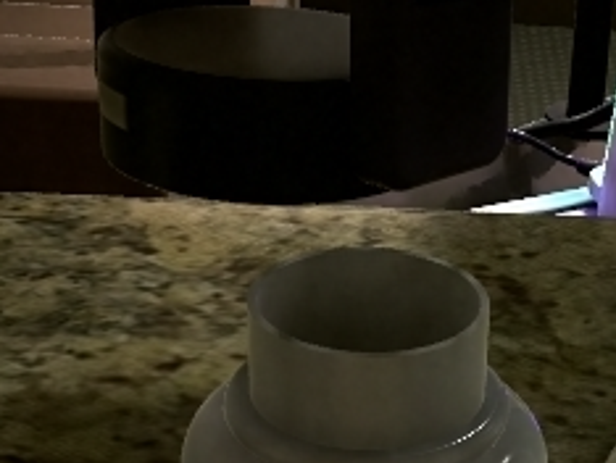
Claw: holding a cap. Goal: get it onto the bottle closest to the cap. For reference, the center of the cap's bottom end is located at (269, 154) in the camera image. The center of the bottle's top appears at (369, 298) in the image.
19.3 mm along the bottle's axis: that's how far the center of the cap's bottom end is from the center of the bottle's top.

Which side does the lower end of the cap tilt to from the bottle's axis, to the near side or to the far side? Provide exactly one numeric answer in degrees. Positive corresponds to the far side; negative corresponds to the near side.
-5
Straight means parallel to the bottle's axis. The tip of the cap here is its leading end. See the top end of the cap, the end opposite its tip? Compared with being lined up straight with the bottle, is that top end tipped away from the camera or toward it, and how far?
Away from the camera, 5 degrees.
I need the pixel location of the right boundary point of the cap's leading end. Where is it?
(430, 160)
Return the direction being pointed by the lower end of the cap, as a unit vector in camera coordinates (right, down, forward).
[-0.10, 0.89, 0.44]
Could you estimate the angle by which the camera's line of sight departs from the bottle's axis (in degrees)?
62°
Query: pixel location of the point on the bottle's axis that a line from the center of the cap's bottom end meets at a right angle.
(371, 162)
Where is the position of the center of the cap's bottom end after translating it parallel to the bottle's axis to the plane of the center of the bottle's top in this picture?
(272, 290)
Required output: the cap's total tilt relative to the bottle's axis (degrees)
5°
